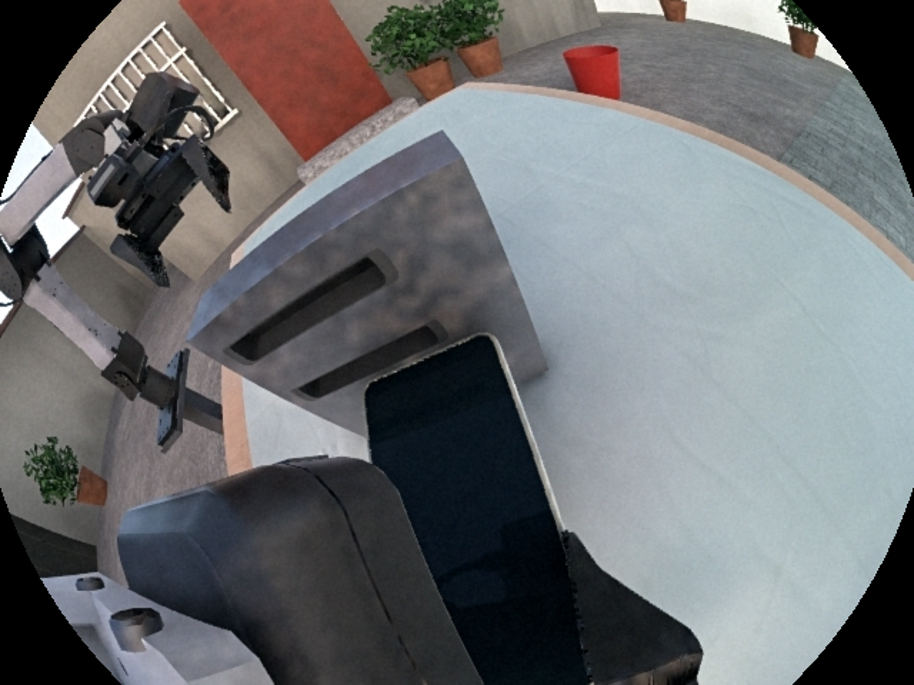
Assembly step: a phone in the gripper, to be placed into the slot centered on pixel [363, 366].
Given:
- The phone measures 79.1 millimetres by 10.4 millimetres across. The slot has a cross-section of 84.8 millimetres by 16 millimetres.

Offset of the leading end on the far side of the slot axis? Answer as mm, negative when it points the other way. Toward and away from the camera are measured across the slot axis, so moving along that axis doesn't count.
0.7
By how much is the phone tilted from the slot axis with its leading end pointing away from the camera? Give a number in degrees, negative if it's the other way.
0
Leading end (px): [425, 360]
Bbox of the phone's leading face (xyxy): [365, 328, 489, 387]
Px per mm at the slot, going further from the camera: 1.1
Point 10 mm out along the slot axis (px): [365, 382]
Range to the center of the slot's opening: 17.5 cm
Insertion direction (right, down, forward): [-0.23, -0.78, 0.59]
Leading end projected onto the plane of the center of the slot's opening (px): [425, 358]
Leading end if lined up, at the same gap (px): [363, 369]
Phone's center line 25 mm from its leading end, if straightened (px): [434, 401]
